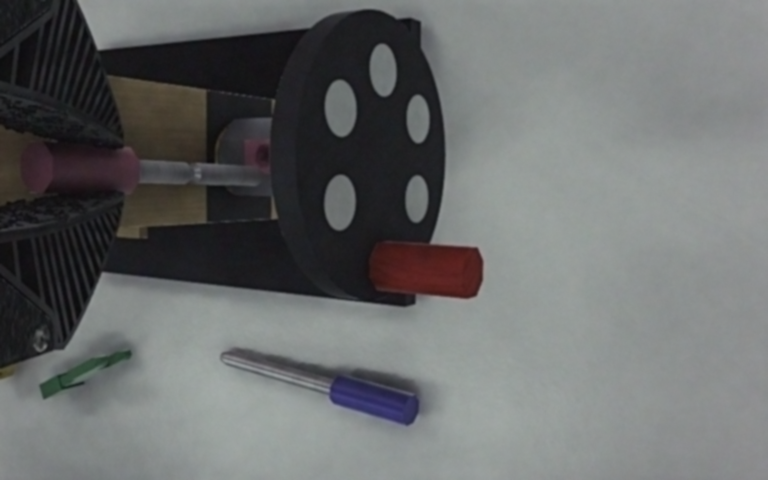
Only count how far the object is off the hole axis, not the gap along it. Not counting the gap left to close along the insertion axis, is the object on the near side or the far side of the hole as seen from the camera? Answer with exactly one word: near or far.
near

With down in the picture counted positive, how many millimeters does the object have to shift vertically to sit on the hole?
-6 mm

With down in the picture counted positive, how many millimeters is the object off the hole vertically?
6 mm
